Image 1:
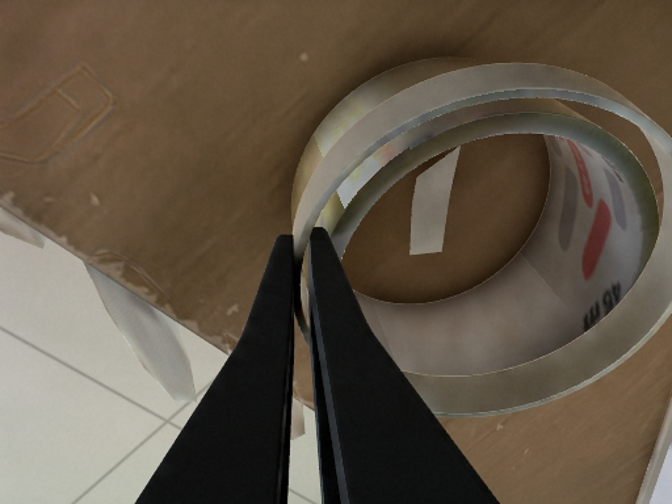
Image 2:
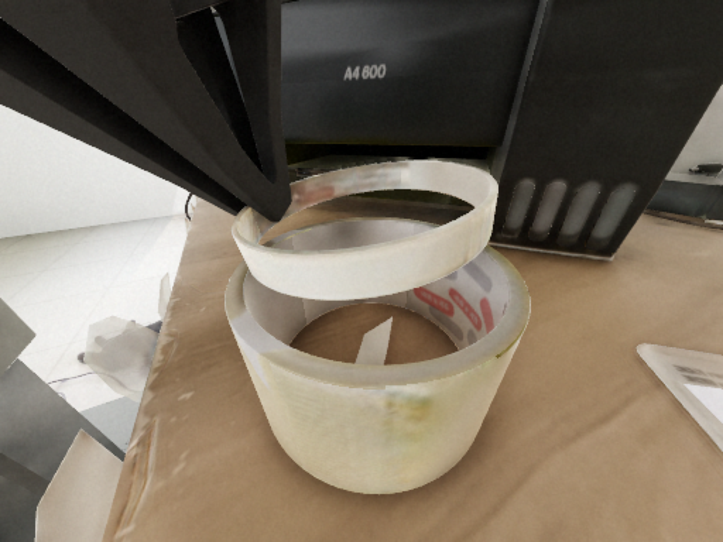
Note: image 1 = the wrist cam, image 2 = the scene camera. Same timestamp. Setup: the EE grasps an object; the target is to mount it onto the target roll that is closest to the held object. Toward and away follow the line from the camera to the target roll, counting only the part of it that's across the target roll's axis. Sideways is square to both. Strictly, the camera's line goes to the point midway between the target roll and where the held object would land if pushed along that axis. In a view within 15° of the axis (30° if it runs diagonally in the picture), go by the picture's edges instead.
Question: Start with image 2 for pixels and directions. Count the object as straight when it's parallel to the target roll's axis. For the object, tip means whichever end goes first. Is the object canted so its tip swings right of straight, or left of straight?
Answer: Right
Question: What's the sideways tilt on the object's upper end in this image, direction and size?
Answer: Left, 8°
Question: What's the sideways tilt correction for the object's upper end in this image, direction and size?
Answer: Right, 8°
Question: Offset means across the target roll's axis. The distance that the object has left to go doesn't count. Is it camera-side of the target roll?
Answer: No.
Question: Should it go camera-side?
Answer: Yes.
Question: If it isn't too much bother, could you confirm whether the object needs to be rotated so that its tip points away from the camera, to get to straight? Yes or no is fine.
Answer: No
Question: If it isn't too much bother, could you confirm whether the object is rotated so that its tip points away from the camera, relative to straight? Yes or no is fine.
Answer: Yes
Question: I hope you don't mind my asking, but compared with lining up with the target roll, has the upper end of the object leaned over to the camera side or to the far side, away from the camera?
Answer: Camera side
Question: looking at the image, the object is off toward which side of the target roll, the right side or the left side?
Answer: the left side
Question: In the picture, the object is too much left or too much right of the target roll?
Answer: Too much left
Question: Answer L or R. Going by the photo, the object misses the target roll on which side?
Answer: L
